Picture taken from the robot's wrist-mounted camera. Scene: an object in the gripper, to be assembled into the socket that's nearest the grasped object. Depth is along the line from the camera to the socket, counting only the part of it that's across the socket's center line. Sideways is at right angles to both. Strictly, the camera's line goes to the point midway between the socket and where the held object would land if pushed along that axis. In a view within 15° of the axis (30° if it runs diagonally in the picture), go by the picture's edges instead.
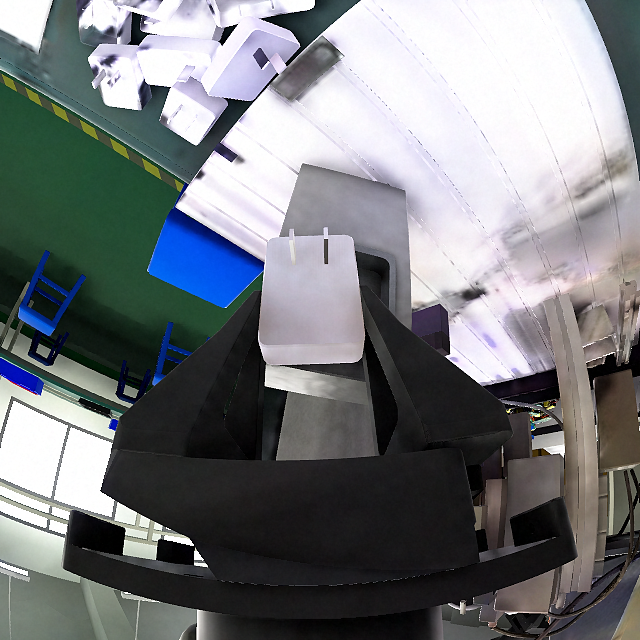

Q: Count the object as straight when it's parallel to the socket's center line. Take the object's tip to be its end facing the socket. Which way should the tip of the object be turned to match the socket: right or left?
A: Left

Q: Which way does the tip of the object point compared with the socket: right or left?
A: Right

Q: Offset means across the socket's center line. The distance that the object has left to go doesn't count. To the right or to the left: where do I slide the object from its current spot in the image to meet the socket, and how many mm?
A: To the right, 13 mm

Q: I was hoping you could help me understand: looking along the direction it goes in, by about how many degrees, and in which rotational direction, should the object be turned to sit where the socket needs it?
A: 9° clockwise

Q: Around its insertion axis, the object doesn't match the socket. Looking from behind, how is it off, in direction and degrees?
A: Counter-clockwise by 9°

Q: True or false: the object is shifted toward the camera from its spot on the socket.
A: True

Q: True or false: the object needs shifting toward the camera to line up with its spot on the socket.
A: False

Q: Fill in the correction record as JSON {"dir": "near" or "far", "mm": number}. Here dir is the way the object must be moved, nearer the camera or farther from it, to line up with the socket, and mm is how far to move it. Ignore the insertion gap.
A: {"dir": "far", "mm": 20}
